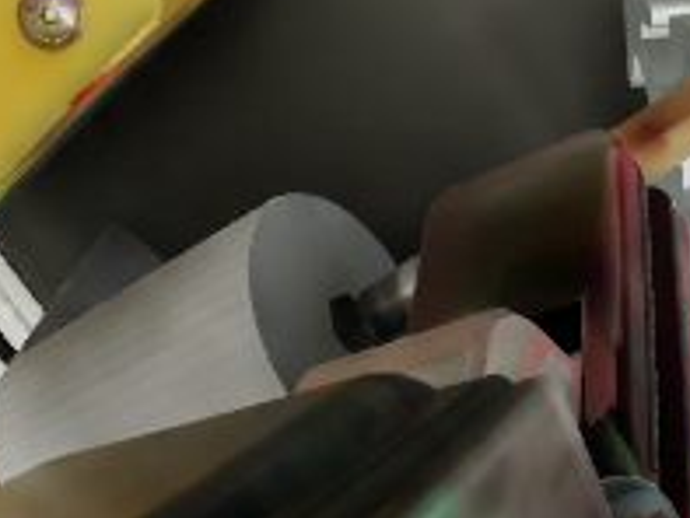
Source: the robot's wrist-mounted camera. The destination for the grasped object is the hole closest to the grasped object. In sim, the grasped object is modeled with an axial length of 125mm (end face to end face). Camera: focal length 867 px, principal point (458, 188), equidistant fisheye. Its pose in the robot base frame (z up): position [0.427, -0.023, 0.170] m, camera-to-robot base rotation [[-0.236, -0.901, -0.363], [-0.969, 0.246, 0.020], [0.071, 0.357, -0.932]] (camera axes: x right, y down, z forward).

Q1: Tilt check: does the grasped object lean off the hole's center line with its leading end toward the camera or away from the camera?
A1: toward
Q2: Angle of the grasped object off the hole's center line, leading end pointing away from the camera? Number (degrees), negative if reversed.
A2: -8
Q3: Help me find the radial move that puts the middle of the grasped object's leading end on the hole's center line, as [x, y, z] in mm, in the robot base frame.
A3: [0.9, 0.7, 1.5]
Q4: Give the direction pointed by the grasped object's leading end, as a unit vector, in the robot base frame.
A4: [-0.37, 0.92, -0.08]
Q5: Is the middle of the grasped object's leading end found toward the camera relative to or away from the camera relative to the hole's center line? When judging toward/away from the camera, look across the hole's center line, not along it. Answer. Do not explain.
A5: away
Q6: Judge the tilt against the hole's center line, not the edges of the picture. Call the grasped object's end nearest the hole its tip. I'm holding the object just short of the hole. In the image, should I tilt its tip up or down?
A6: Up
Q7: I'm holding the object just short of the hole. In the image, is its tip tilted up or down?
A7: Down
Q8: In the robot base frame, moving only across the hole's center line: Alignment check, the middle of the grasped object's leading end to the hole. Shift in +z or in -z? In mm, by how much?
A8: +z, 1.5 mm
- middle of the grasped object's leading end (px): (372, 319)
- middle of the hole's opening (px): (353, 326)
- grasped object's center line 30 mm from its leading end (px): (605, 173)
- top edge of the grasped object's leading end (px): (356, 293)
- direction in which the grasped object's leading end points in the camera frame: [-0.81, 0.53, 0.23]
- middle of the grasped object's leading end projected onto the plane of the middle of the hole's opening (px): (362, 324)
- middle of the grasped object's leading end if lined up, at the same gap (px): (363, 321)
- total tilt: 10 degrees
